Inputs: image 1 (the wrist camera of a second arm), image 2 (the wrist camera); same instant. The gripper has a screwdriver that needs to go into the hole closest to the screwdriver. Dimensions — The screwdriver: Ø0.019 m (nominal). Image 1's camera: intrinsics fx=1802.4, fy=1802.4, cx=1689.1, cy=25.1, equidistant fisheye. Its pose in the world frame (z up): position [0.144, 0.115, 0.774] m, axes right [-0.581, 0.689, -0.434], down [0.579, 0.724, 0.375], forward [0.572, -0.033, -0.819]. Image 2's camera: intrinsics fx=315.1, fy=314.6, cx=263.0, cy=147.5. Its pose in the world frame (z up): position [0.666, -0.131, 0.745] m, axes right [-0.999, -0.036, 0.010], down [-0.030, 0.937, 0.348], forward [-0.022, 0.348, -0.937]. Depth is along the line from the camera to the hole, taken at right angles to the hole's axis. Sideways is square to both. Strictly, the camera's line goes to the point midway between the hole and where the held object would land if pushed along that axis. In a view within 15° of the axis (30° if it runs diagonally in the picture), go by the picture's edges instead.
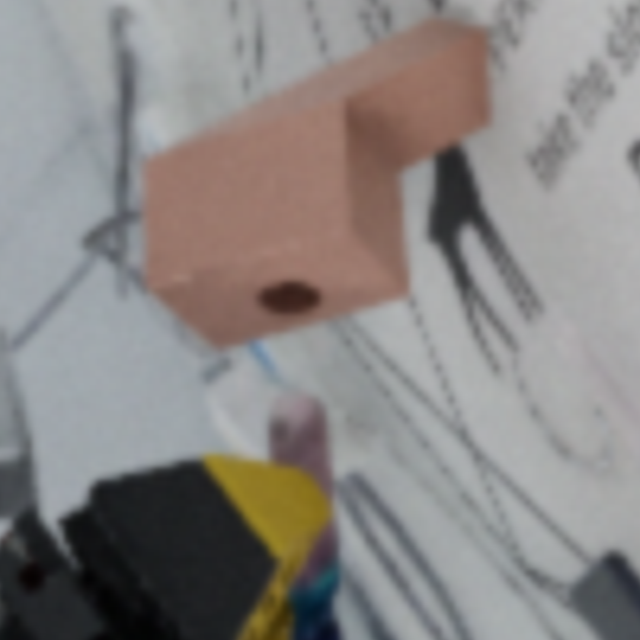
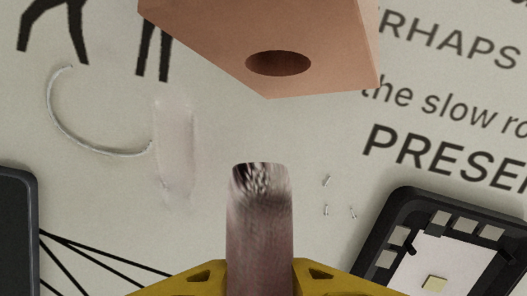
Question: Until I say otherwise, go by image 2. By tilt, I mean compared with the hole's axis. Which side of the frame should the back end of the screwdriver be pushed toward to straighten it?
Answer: Left
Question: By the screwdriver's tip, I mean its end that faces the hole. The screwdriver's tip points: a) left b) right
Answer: a
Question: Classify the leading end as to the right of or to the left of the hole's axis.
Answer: left
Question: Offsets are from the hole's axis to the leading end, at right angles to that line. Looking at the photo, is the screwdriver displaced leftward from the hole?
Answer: Yes
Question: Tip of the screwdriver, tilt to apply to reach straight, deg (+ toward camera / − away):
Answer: 3°
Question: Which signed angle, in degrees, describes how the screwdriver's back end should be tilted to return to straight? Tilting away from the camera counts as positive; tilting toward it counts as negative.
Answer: +3°
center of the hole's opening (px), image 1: (290, 298)
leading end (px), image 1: (297, 400)
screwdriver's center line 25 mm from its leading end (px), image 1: (301, 480)
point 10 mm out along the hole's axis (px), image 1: (292, 329)
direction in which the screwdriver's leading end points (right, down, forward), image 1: [-0.39, -0.80, 0.46]
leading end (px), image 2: (259, 162)
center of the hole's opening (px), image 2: (277, 64)
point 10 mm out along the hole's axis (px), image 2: (277, 95)
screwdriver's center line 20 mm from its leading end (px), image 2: (259, 231)
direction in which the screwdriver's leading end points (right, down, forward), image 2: [0.00, -0.98, 0.17]
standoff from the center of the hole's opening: 30.5 mm
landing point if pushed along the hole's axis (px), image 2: (262, 63)
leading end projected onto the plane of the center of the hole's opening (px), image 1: (289, 306)
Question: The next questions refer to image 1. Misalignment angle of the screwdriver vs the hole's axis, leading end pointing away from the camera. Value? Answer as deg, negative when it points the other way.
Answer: 2
